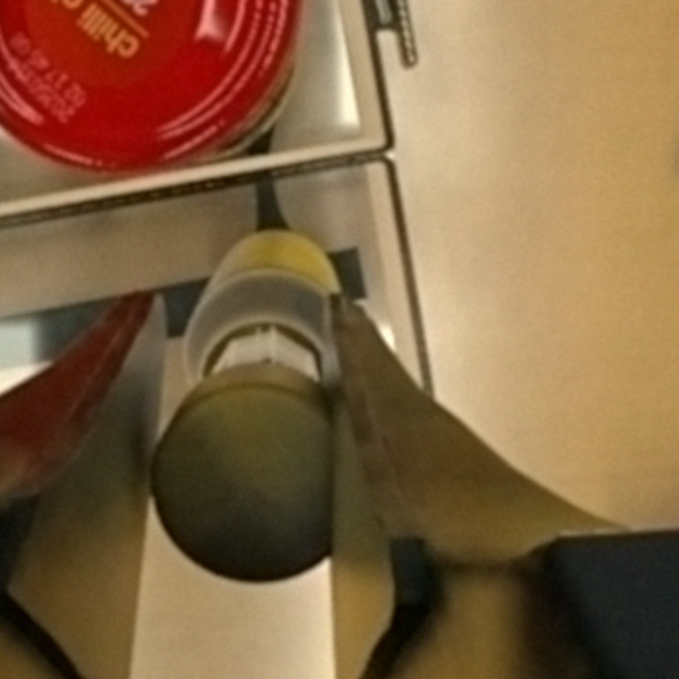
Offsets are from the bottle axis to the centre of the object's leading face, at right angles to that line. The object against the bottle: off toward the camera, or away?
toward the camera

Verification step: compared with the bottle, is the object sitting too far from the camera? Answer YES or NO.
NO

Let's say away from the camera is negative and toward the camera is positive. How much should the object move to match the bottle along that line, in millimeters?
-1.7 mm

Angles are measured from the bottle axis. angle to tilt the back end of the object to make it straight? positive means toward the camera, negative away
-4°

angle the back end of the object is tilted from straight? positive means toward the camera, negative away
+4°
